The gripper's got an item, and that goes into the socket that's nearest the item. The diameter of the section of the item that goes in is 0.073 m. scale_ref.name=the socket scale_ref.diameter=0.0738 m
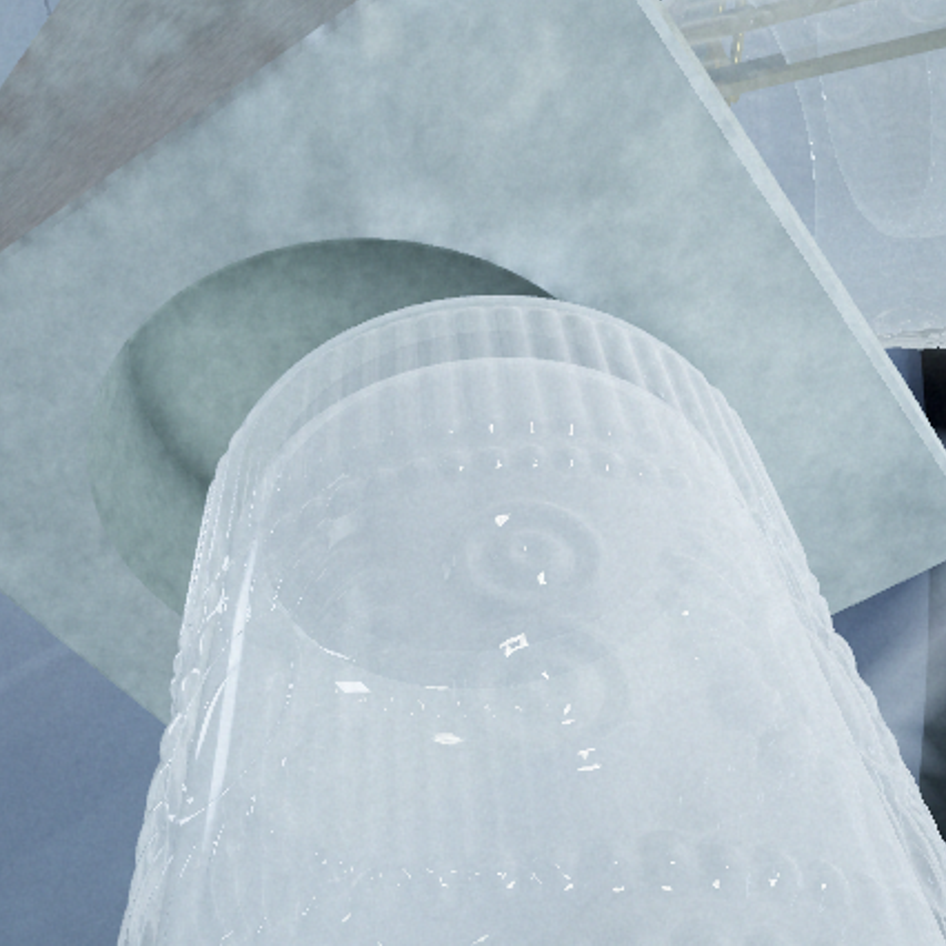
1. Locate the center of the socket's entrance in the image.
(368,479)
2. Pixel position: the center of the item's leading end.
(481,501)
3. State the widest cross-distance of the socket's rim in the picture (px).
557 px
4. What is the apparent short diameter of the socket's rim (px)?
431 px
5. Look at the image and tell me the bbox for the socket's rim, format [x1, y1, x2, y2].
[87, 239, 644, 671]
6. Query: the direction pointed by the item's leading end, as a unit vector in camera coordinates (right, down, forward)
[-0.06, -0.52, 0.85]
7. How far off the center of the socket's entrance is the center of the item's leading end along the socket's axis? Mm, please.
1.7 mm
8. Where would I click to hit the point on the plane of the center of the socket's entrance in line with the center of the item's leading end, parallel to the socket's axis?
(481,492)
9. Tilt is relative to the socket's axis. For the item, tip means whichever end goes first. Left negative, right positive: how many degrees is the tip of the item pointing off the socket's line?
-2°
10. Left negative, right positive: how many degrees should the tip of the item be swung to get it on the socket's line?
2°
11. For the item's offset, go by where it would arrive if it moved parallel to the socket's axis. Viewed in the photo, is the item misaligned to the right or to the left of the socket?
Right
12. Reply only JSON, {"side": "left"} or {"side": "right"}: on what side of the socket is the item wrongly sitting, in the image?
{"side": "right"}
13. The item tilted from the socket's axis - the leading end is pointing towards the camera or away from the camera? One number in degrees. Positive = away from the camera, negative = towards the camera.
-2
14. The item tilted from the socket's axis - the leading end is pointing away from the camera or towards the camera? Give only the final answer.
Towards
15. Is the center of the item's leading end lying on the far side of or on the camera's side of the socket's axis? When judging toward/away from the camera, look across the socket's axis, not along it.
Far side
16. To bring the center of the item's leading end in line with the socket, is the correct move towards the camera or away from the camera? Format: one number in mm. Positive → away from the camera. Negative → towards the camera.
-2.7
